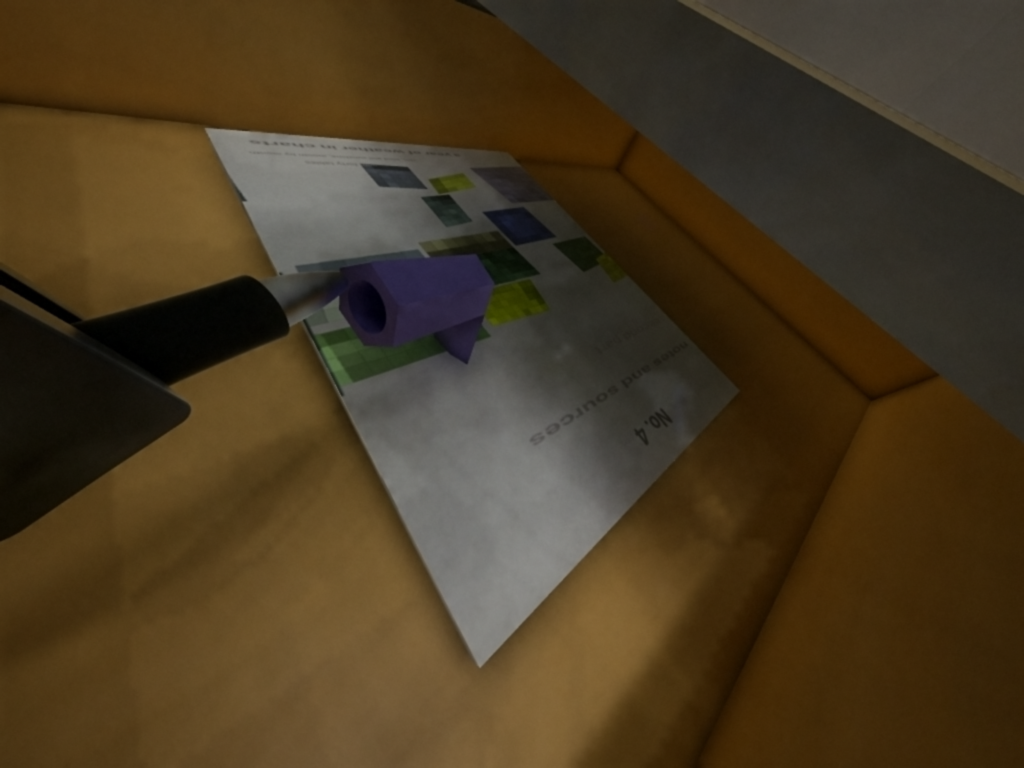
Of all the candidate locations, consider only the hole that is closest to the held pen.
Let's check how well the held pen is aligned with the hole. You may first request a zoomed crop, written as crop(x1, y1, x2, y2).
crop(0, 0, 500, 500)
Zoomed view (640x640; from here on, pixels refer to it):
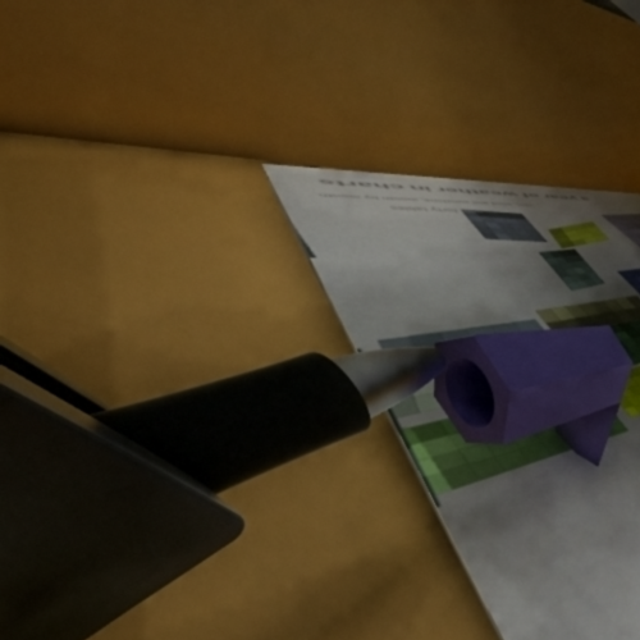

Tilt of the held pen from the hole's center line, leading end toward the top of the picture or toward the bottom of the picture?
Up
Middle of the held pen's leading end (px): (439,357)
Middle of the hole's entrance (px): (469,394)
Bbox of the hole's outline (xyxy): [445, 357, 494, 427]
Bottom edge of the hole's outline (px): (480,427)
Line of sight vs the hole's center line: 54.3 degrees
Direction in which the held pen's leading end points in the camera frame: [0.46, -0.55, 0.70]
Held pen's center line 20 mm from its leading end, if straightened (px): (303,373)
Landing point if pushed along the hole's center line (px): (456,355)
